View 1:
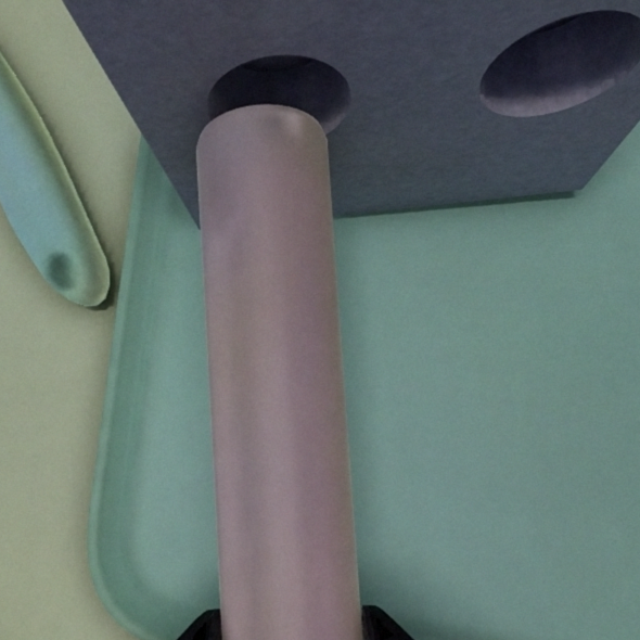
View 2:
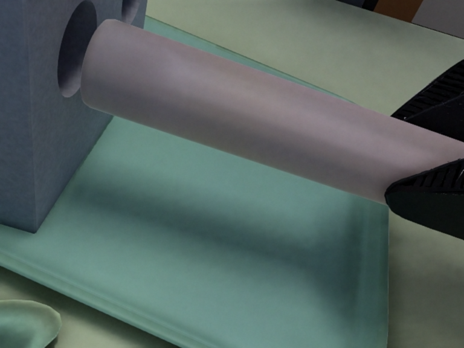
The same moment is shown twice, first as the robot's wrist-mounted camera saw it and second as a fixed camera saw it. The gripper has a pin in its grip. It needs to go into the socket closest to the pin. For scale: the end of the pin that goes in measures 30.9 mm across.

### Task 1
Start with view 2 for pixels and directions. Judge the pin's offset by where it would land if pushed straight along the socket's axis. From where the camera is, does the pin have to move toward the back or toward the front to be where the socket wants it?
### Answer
back
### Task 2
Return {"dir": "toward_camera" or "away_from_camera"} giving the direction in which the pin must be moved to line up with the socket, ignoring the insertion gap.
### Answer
{"dir": "away_from_camera"}
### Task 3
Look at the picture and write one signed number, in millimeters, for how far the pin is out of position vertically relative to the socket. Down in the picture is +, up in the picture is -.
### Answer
+2.0 mm
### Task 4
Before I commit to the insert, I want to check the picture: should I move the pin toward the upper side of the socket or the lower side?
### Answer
Move it toward the upper side in the picture.
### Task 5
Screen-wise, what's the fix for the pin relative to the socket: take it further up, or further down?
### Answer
Take it further up on the screen.
